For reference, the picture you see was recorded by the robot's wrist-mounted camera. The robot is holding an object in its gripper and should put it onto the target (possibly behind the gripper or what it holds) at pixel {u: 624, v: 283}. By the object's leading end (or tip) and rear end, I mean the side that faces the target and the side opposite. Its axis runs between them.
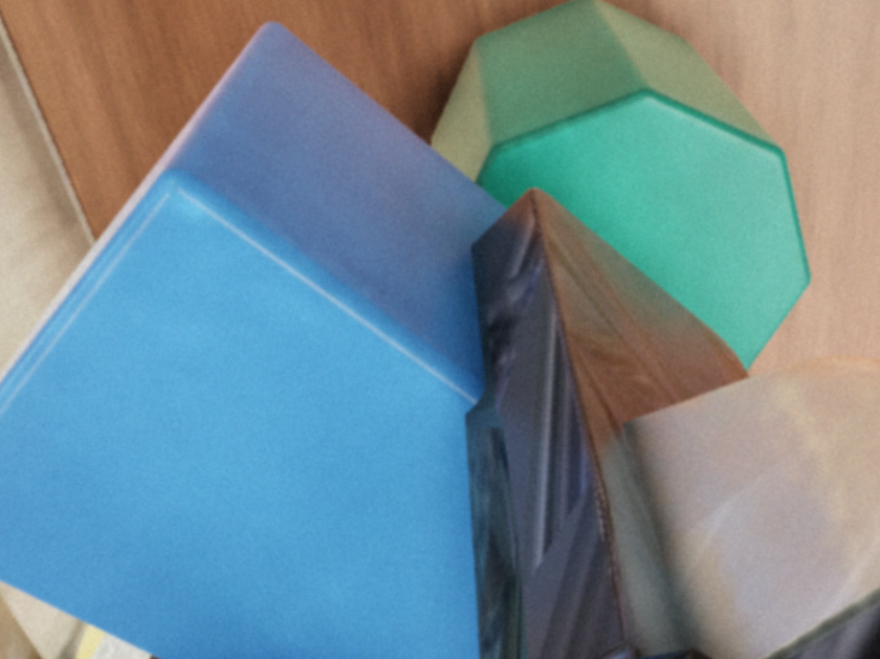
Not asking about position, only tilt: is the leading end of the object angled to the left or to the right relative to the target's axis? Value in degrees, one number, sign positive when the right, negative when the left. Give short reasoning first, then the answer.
Leading end at (453, 365)
20 mm back along its center line: (457, 529)
If it were straight, that would be at (460, 530)
The difference has a component of 2.4 px to the left
At about 14.22 px/mm, that's 2.4 / 14.22 = 0.2 mm
Its rear end leans asin(0.2 / 20) = 1° that way, so its leading end points to the right
So: 1
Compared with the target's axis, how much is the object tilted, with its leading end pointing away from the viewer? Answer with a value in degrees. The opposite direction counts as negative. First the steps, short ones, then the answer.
If it were straight, the object would be seen about 35° from end-on
It's seen about 35° from end-on
Its rear end leans 35 - 35 = 0°
So: 0
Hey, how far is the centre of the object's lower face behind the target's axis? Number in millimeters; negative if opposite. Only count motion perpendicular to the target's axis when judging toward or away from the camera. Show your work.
Leading end at (453, 365), target at (624, 283)
Gap along the axis ≈ 16.0 mm
Pushed straight on, it lands at (450, 276)
Its miss has a component of 41.4 px toward the viewer
Scale that way ≈ 8.33 px/mm
Offset = 41.4 / 8.33 = 5.0 mm
So: -5.0
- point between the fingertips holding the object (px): (449, 436)
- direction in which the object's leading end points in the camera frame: [-0.02, -0.52, 0.85]
